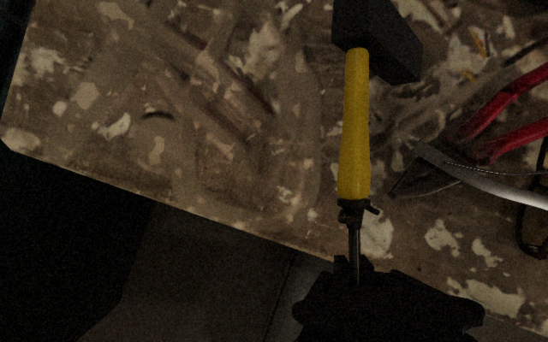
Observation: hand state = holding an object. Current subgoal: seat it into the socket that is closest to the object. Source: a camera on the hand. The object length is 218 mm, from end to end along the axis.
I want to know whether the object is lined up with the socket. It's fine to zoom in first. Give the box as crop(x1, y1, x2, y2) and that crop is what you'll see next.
crop(290, 0, 440, 150)
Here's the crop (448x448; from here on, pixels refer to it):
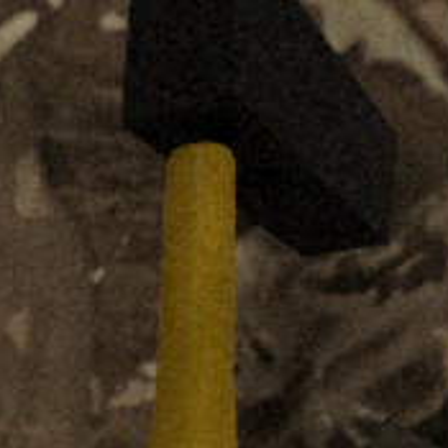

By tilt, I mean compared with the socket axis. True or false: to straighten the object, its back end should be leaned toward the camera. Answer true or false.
true

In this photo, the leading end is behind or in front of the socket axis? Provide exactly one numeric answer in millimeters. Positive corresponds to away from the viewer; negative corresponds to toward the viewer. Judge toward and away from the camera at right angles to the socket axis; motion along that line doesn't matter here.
0.1

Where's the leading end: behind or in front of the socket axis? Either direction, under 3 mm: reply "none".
none

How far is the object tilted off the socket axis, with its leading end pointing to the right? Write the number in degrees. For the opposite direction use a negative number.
-3

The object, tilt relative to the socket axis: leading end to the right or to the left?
left

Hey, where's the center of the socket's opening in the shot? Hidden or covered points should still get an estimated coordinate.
(203, 133)

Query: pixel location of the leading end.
(201, 153)

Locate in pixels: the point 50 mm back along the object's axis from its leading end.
(196, 389)

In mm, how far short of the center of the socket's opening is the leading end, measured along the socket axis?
4.1 mm

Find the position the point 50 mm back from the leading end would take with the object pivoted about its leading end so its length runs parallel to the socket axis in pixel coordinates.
(183, 387)

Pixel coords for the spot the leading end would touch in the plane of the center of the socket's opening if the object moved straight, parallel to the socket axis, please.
(203, 133)
